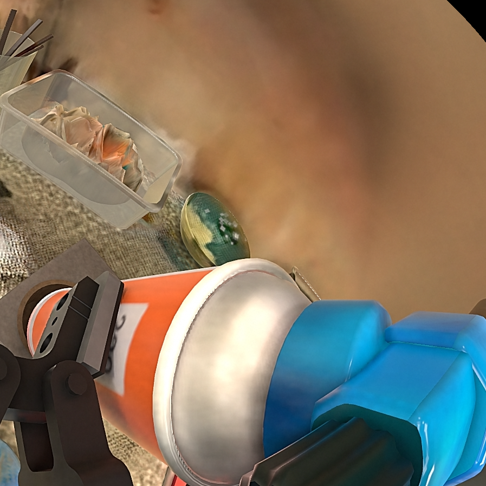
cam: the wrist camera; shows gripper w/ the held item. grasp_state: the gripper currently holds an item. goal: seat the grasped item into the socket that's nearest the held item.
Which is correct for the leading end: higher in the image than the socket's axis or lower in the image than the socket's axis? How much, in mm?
lower, 12.2 mm
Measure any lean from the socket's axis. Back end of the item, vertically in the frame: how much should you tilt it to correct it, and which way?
19°, up
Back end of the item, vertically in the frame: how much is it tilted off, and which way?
19°, down
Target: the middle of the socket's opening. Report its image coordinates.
(63,323)
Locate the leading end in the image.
(71,333)
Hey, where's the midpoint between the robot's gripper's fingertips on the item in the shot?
(166,341)
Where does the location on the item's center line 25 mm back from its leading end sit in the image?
(83,337)
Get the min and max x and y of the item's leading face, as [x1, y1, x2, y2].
[26, 288, 112, 378]
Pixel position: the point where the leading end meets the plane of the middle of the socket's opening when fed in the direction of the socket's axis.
(63,338)
